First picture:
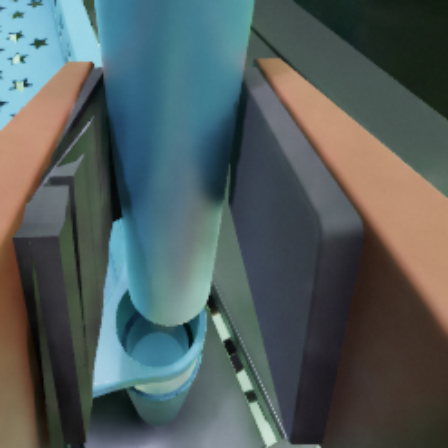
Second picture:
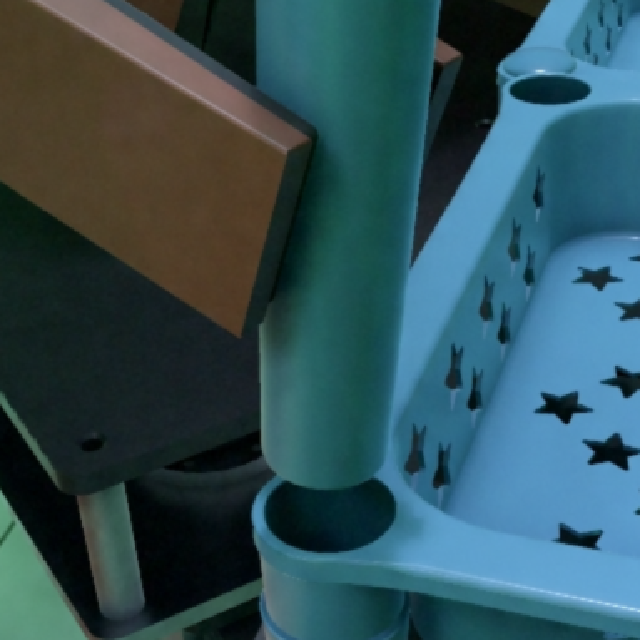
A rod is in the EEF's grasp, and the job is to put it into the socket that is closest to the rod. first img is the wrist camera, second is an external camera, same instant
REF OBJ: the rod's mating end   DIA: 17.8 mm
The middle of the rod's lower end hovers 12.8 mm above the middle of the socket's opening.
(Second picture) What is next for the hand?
Tilt the rod's top 5 deg to the left and 4 deg away from the viewer, pivoting on its bottom. Shift the rod 3.2 mm away from the viewer. Then push it straight in.
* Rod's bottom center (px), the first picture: x=169, y=285
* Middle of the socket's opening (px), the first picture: x=157, y=317
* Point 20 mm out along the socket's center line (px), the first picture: x=156, y=279
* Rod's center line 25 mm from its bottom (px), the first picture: x=170, y=211
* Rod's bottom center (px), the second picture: x=324, y=452
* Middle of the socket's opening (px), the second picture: x=329, y=507
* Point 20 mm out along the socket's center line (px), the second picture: x=323, y=396
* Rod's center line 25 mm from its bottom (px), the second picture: x=332, y=302
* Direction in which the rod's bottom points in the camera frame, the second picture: [-0.01, 0.77, 0.64]
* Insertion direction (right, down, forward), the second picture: [0.07, 0.80, 0.59]
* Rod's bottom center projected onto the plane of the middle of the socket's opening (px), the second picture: x=328, y=522
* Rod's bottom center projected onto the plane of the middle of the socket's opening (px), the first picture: x=168, y=308

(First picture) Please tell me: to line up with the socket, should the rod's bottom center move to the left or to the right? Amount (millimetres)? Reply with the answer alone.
2.7 mm left
